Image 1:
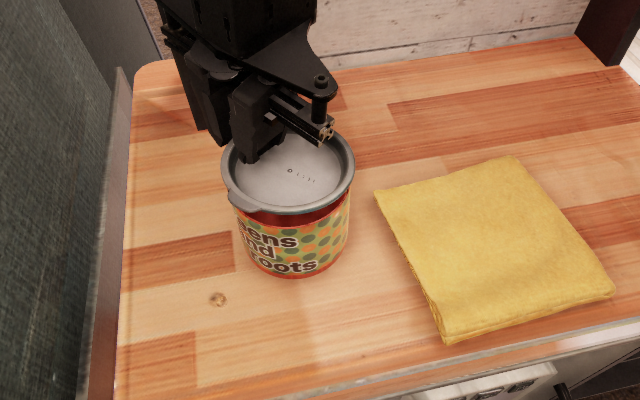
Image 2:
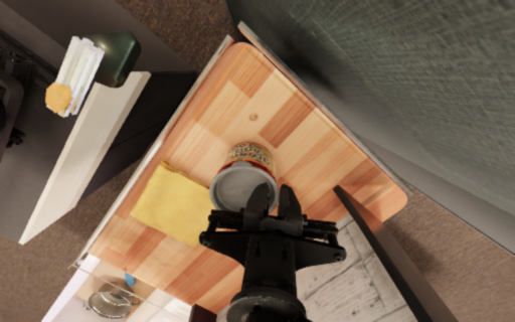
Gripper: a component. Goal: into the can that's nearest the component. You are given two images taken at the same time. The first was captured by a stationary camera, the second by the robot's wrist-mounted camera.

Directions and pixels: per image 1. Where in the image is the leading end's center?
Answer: [288, 169]
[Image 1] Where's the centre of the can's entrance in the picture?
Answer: [289, 176]
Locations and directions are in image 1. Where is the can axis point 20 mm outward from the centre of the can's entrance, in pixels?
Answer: [286, 150]
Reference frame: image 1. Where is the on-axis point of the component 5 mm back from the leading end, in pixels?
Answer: [288, 162]
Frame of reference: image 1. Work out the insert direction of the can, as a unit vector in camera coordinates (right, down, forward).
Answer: [0.01, 0.60, 0.80]
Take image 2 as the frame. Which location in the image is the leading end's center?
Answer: [244, 191]
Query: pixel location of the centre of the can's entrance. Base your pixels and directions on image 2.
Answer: [245, 188]
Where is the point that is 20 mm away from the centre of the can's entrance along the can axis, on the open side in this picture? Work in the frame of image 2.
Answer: [243, 200]
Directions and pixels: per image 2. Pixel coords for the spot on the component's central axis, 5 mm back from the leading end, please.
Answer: [244, 194]
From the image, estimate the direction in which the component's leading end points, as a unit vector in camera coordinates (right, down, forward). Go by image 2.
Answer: [0.03, -0.48, 0.87]
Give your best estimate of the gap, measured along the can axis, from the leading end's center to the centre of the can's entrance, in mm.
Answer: 5.5 mm
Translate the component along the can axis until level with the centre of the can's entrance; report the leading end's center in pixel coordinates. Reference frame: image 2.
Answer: [245, 188]
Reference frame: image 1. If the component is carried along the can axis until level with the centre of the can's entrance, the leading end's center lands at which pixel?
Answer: [289, 176]
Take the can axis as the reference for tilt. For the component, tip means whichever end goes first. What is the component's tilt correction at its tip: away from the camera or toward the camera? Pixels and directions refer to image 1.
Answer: The tip needs 3° away from the camera.
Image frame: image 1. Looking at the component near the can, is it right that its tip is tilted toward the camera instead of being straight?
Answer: Yes
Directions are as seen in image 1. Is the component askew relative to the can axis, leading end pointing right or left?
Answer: left
